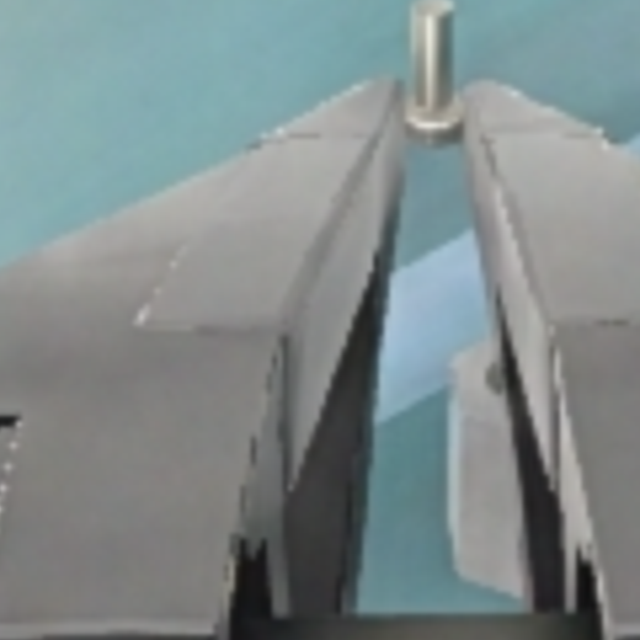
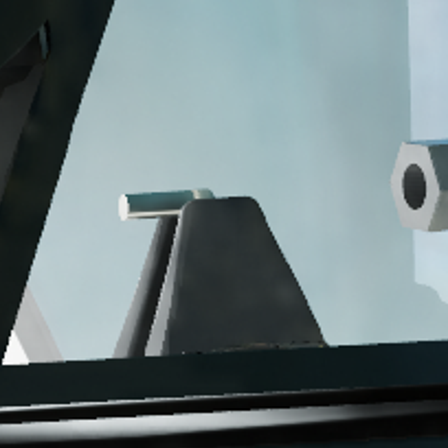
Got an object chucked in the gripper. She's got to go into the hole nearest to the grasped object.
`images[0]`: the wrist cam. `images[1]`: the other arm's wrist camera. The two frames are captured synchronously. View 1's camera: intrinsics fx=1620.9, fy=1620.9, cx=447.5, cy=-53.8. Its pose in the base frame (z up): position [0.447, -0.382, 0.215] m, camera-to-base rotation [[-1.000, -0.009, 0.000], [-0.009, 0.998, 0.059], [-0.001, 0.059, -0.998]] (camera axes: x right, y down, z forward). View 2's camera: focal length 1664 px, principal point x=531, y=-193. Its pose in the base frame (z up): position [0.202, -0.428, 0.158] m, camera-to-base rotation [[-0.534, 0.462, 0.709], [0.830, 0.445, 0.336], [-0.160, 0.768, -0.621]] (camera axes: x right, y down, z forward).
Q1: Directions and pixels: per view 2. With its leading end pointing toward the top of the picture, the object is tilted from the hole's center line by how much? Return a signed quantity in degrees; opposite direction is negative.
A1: -1
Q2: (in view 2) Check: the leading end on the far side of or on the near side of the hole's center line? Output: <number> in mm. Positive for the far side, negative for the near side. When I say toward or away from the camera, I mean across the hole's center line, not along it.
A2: 9.6
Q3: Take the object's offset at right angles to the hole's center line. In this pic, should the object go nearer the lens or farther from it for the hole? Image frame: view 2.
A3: Nearer
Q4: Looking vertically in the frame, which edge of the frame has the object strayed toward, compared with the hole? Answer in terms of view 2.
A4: The bottom edge
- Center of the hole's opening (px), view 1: x=519, y=377
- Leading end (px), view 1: x=435, y=131
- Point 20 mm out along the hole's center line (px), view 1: x=524, y=237
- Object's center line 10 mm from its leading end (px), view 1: x=433, y=48
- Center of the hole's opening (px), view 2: x=414, y=186
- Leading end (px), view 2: x=209, y=209
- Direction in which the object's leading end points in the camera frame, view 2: [0.83, 0.07, 0.55]
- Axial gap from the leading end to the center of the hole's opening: 32.5 mm
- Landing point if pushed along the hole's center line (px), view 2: x=385, y=194
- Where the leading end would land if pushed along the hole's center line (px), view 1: x=434, y=366
